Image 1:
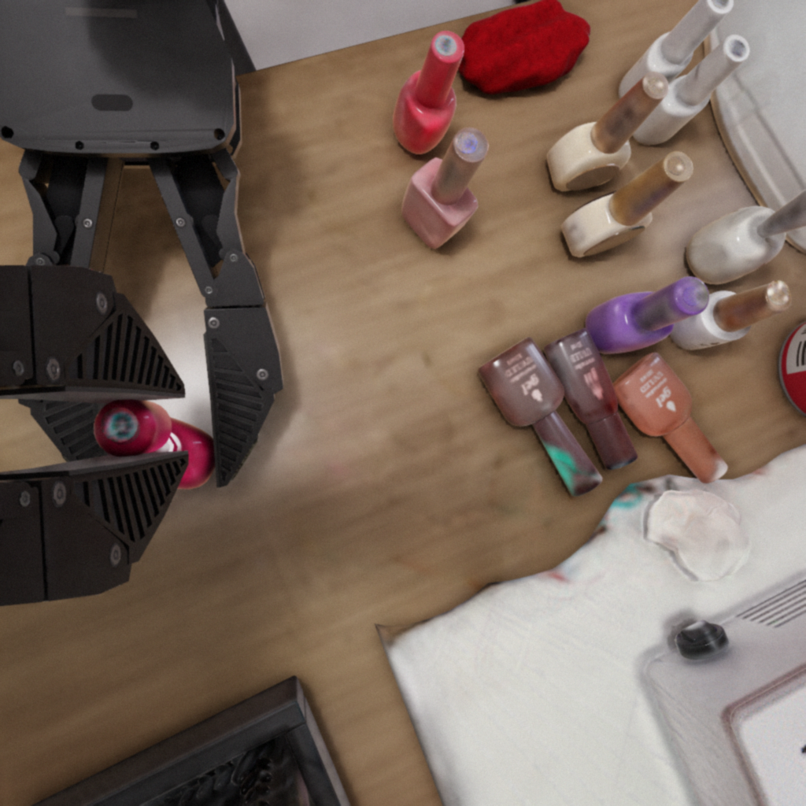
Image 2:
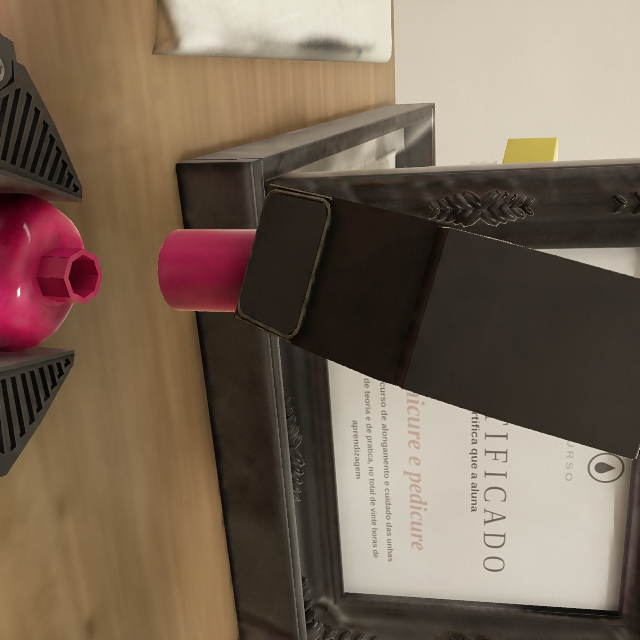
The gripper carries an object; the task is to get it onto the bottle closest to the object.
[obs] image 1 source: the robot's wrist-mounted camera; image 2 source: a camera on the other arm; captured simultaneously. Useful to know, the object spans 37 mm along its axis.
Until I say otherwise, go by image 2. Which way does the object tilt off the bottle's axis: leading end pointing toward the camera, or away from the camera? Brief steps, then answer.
Leading end at [177, 270]
10 mm back along its center line: [218, 270]
If it were straight, that would be at [216, 272]
The difference has a component of 1.9 px away from the camera
At about 2.37 px/mm, that's 1.9 / 2.37 = 0.8 mm
Its tail end leans asin(0.8 / 10) = 5° that way, so its leading end points toward the camera
=> toward

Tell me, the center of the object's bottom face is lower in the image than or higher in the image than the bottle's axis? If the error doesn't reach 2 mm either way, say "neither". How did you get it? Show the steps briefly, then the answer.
Leading end at [177, 270], bottle at [83, 276]
Gap along the axis ≈ 31.1 mm
Pushed straight on, it lands at [66, 264]
Its miss has a component of 10.9 px up in the image
Scale that way ≈ 4.12 px/mm
Offset = 10.9 / 4.12 = 2.6 mm
=> higher

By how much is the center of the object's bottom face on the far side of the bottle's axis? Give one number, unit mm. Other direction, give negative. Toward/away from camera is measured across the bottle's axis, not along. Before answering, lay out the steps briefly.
Leading end at [177, 270], bottle at [83, 276]
Gap along the axis ≈ 31.1 mm
Pushed straight on, it lands at [66, 264]
Its miss has a component of 17.6 px toward the camera
Scale that way ≈ 2.88 px/mm
Offset = 17.6 / 2.88 = 6.1 mm
=> -6.1

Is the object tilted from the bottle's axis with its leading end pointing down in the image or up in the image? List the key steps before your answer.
Leading end at [177, 270]
10 mm back along its center line: [218, 270]
If it were straight, that would be at [216, 272]
The difference has a component of 1.5 px up in the image
At about 4.61 px/mm, that's 1.5 / 4.61 = 0.3 mm
Its tail end leans asin(0.3 / 10) = 2° that way, so its leading end points down in the image
=> down
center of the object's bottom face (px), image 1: [144, 426]
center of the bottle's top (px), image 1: [155, 448]
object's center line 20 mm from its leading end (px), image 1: [133, 427]
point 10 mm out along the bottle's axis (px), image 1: [150, 447]
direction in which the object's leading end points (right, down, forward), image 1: [-0.21, 0.03, 0.98]
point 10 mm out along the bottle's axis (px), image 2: [116, 278]
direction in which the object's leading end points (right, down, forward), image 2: [-0.95, -0.03, 0.30]
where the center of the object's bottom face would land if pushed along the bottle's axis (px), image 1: [162, 432]
